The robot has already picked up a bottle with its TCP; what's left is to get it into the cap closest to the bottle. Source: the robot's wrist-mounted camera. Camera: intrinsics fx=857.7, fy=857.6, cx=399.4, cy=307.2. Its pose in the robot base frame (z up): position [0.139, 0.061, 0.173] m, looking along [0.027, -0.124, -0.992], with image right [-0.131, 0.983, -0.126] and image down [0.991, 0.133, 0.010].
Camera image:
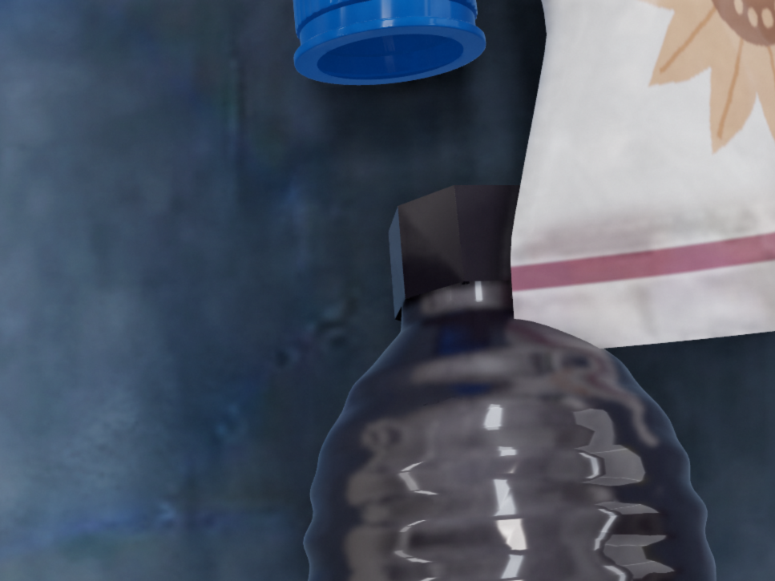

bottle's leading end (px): (468, 219)
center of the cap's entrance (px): (390, 58)
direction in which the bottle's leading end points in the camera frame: [-0.07, -0.95, 0.30]
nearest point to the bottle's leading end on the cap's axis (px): (408, 230)

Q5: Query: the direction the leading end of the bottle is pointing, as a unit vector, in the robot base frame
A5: [-0.92, -0.24, -0.30]

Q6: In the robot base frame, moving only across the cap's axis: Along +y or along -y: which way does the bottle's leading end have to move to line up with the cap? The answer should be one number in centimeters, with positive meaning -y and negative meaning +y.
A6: 1.03

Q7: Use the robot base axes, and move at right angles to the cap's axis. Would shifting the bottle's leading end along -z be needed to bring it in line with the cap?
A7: yes

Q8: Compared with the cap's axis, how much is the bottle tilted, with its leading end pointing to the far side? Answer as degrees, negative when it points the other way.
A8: 18

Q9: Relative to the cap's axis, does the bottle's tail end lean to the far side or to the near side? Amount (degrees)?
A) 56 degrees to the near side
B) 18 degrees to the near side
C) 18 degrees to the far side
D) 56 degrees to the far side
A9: B

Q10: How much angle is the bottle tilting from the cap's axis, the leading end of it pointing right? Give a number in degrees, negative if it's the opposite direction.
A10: 1

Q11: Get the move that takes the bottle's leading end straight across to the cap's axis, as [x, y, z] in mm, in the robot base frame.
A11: [2.5, -10.3, -8.4]

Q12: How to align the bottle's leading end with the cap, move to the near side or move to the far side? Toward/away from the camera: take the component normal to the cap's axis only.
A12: far side

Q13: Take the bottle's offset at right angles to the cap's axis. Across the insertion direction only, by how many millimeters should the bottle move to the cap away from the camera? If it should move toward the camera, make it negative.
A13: +9.1 mm
